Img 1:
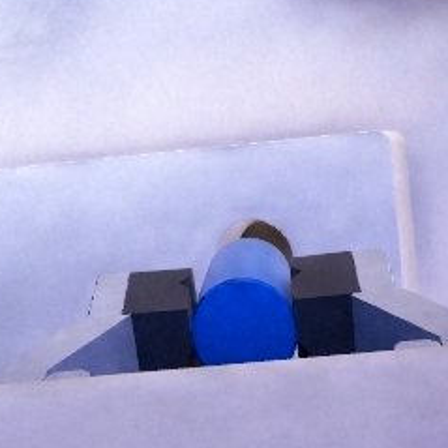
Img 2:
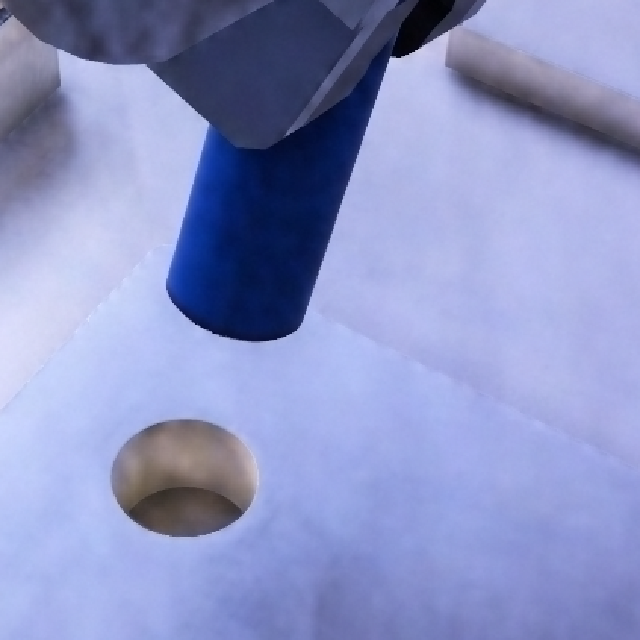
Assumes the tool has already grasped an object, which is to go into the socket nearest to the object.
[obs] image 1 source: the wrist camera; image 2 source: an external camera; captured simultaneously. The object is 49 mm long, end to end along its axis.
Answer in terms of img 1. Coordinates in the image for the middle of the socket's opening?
(253, 261)

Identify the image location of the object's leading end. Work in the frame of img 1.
(249, 279)

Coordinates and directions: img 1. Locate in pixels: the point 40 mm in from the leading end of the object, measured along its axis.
(245, 320)

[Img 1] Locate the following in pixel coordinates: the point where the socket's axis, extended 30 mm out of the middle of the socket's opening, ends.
(198, 276)

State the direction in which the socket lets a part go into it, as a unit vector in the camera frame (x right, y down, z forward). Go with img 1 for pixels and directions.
[0.39, -0.05, 0.92]

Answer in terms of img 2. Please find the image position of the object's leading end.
(234, 301)

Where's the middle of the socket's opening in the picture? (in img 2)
(184, 476)

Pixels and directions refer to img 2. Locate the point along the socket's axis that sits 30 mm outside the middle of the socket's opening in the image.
(183, 305)

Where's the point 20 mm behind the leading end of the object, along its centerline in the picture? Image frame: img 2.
(281, 145)

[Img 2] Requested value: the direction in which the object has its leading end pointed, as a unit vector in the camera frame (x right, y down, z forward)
[-0.24, 0.77, 0.59]

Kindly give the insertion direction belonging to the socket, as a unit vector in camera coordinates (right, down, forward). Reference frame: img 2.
[-0.01, 0.63, 0.77]

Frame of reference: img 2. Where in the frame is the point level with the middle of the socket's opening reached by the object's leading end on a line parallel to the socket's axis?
(231, 439)

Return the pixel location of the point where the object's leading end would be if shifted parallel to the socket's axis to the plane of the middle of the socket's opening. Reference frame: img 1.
(289, 266)

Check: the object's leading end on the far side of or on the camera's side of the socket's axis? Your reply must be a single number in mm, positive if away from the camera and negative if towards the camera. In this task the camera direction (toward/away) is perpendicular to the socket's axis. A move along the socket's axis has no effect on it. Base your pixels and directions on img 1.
-7.2

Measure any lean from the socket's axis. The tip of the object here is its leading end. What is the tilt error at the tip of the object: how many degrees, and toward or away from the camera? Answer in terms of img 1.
17° away from the camera

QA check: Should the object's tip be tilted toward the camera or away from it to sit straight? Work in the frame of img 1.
The tip should be tilted 17° toward the camera.

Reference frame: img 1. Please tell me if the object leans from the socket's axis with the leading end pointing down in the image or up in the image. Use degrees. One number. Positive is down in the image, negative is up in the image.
-8
